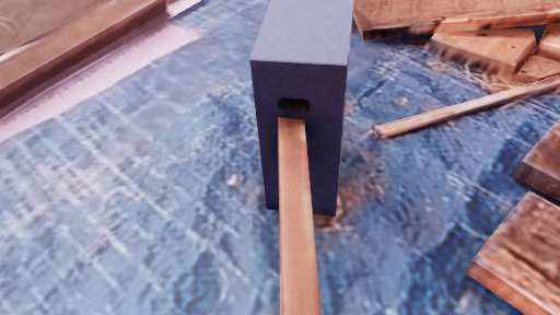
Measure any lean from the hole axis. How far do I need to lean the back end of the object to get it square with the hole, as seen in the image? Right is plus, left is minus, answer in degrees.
-10°
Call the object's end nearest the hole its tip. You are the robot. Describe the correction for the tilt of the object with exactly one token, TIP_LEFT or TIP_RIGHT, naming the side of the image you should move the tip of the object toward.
TIP_RIGHT
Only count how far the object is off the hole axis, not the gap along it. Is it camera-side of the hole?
No.
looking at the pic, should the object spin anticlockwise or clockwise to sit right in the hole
anticlockwise
